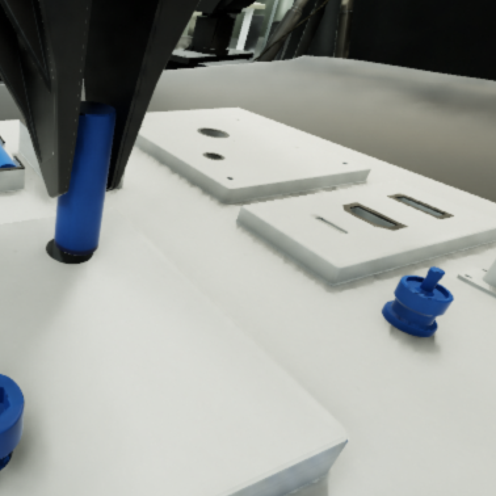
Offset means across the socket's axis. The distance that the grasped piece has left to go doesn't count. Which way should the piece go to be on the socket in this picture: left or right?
left
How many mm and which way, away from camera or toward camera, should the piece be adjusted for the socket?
4 mm toward the camera.
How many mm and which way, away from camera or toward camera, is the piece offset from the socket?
4 mm away from the camera.
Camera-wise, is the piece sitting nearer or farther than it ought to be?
farther
